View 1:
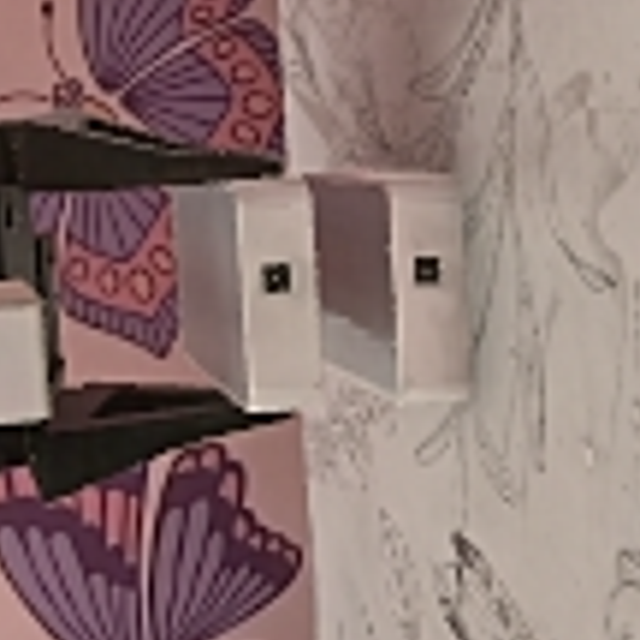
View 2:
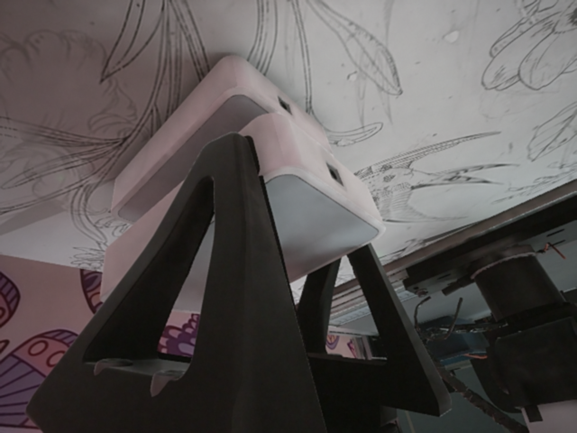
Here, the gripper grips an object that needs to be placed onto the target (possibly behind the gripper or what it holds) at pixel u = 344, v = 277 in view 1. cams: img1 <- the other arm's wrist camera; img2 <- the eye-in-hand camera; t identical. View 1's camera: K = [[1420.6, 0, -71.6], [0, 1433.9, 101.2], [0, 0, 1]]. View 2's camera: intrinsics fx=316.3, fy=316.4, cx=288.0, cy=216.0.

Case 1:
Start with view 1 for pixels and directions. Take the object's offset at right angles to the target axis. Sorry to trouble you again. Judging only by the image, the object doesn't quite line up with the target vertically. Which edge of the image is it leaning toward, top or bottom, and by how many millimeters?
Top, 2 mm

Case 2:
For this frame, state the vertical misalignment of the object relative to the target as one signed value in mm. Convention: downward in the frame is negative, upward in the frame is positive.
+2 mm

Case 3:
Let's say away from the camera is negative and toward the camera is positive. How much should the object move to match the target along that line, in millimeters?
-11 mm
